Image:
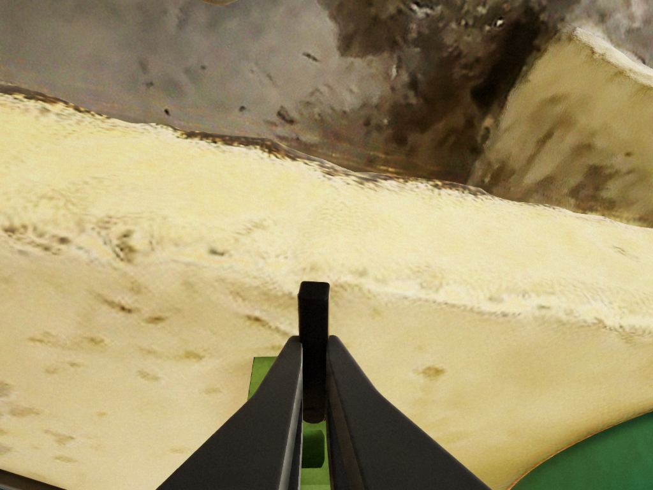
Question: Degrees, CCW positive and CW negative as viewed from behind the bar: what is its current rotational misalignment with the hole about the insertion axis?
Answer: -5°
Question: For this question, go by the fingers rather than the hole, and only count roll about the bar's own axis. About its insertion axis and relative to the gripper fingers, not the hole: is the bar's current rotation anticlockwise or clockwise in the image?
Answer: clockwise
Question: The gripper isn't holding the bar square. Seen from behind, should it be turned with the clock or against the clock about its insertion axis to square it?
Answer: It should be turned against the clock.
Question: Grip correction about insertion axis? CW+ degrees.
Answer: -7°
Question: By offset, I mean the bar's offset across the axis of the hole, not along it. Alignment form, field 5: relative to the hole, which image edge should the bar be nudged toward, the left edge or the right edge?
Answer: Left edge
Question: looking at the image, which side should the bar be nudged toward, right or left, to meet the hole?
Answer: left
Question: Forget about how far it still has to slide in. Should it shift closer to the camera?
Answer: Yes
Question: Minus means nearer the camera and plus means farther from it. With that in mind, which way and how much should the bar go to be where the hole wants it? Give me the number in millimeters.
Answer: -2 mm
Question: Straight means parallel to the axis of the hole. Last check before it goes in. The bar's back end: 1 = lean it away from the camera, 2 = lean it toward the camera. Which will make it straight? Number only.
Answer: 2
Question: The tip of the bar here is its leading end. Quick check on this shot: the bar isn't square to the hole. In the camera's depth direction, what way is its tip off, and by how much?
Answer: Toward the camera, 5°
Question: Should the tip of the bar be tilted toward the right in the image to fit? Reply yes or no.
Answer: yes
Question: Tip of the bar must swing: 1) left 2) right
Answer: 2
